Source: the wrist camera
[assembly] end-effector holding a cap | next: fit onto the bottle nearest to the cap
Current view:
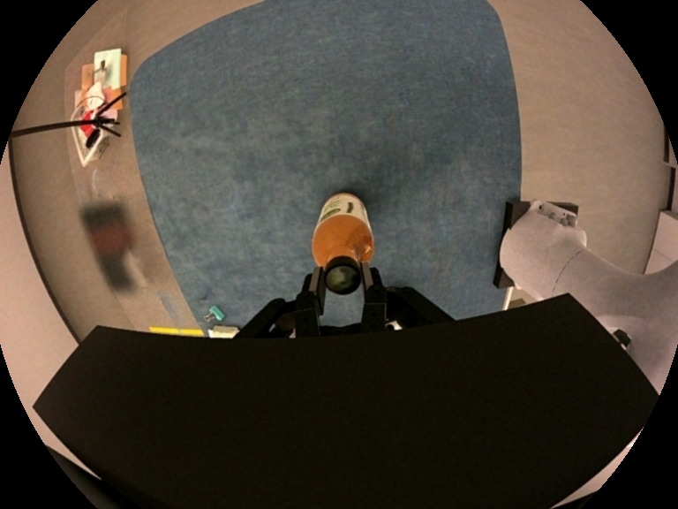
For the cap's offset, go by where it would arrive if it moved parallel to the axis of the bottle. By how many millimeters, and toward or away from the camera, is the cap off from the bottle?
2 mm toward the camera.
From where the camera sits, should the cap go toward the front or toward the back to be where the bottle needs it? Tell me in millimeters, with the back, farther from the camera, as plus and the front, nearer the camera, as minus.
+2 mm
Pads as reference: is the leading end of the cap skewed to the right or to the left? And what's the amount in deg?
Right, 1°
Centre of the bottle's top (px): [342, 268]
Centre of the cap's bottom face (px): [342, 271]
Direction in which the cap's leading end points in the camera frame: [0.03, -0.43, 0.90]
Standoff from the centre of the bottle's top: 8 mm
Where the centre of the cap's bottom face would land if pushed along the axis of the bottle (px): [342, 266]
